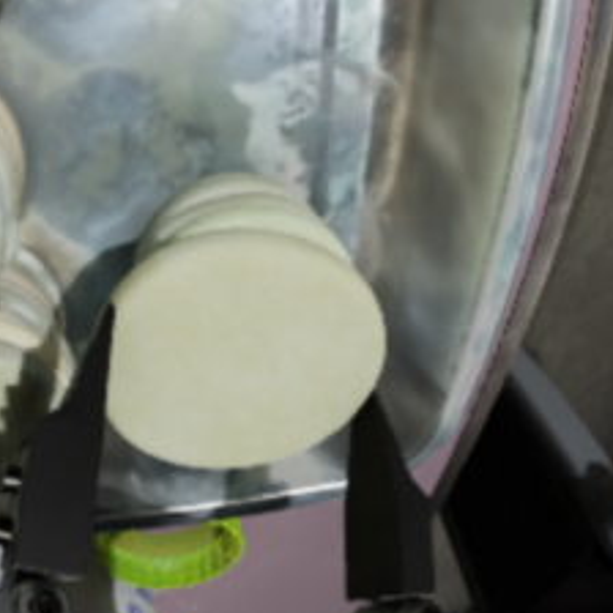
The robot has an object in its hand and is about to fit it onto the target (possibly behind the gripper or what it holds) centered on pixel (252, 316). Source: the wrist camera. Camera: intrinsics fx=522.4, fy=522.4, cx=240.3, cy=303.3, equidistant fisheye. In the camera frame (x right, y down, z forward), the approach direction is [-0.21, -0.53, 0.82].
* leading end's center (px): (240,354)
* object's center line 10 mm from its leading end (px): (249,379)
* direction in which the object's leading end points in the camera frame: [-0.20, -0.54, 0.82]
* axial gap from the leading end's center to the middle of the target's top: 35.2 mm
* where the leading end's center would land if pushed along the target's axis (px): (217,286)
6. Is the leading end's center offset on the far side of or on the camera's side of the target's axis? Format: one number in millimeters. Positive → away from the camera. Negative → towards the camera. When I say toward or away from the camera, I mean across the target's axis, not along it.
-15.9
